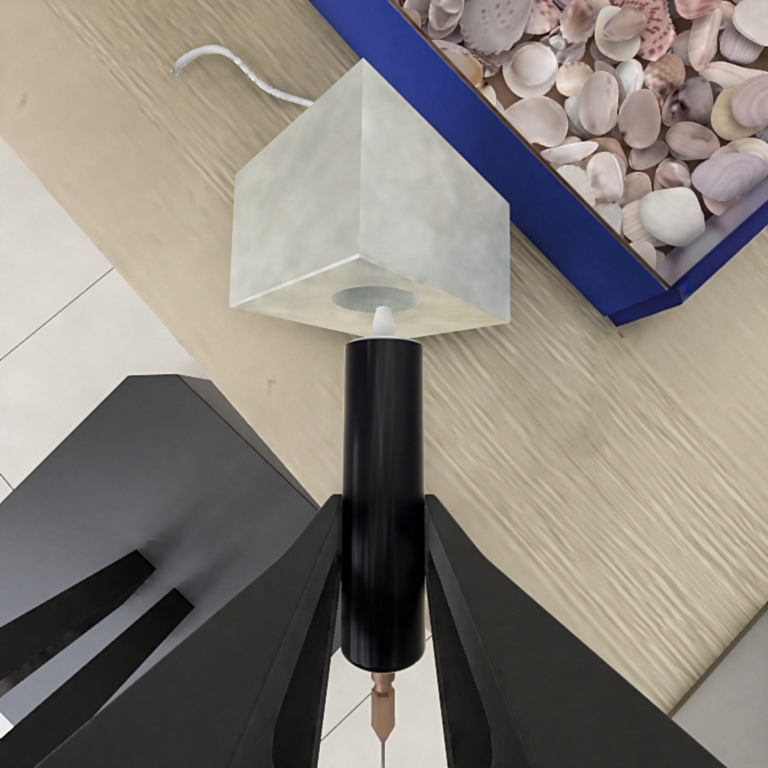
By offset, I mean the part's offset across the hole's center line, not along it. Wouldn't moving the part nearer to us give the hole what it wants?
Yes

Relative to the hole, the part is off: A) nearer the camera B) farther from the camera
B

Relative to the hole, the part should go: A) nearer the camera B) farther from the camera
A

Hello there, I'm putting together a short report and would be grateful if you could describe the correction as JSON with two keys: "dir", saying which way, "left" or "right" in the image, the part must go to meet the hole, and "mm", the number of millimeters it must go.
{"dir": "left", "mm": 2}

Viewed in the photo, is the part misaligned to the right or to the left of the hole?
Right
